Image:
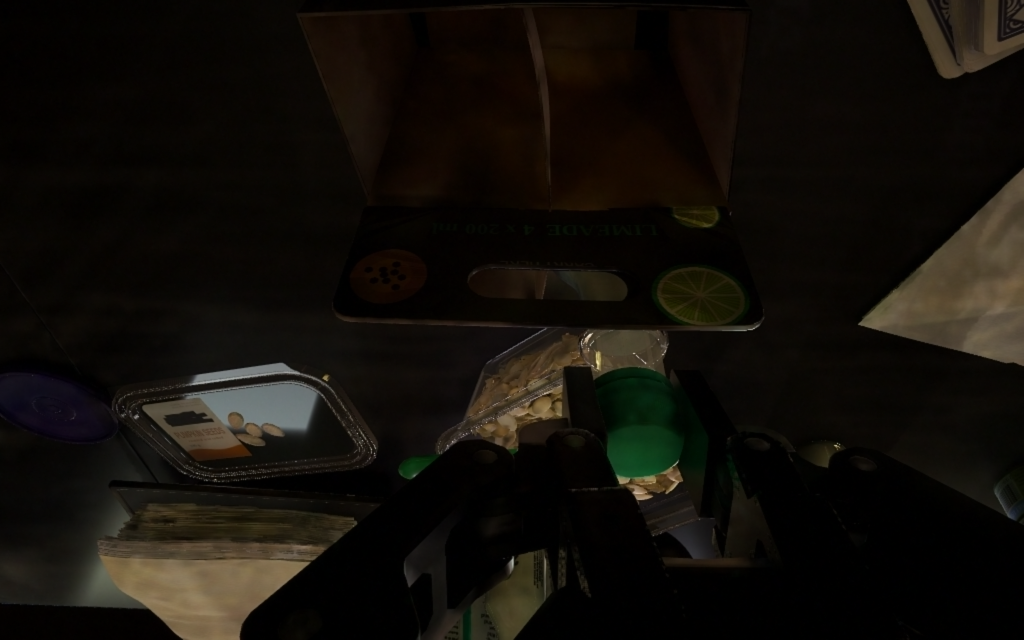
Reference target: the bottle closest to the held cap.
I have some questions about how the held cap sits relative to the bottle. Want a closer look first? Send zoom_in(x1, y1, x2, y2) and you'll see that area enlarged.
zoom_in(530, 320, 680, 470)
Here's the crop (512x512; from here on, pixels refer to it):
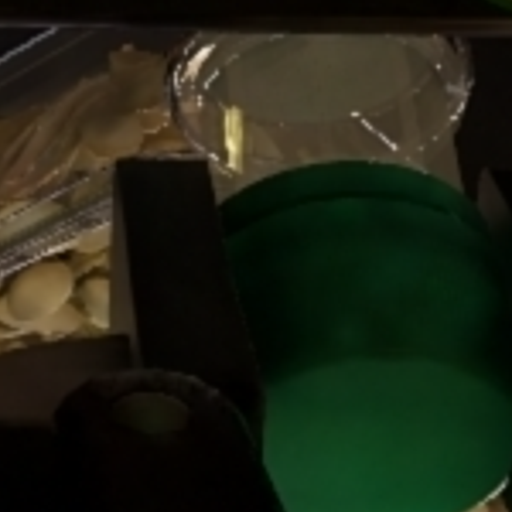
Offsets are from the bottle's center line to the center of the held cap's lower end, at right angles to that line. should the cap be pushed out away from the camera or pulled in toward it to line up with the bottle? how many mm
pushed out away from the camera, 1.9 mm
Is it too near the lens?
Yes
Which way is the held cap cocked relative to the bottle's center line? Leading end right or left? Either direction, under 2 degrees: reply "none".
none
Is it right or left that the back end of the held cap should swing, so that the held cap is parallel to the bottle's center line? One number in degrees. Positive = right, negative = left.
-1
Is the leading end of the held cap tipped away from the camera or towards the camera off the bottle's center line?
away
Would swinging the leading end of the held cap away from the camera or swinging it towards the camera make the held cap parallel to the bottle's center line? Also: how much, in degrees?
3 degrees towards
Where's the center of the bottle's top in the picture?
x=337, y=234
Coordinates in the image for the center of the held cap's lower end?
x=336, y=265
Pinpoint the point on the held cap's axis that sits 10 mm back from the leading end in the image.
x=351, y=364
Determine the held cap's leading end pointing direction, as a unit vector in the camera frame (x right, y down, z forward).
[0.02, -0.67, 0.74]
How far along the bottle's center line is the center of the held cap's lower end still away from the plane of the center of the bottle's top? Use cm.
0.45 cm
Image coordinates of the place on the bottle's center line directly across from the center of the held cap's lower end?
x=343, y=278
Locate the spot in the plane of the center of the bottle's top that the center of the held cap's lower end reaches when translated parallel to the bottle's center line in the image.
x=330, y=221
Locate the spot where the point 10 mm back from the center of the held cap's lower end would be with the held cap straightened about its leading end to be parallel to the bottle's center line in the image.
x=349, y=369
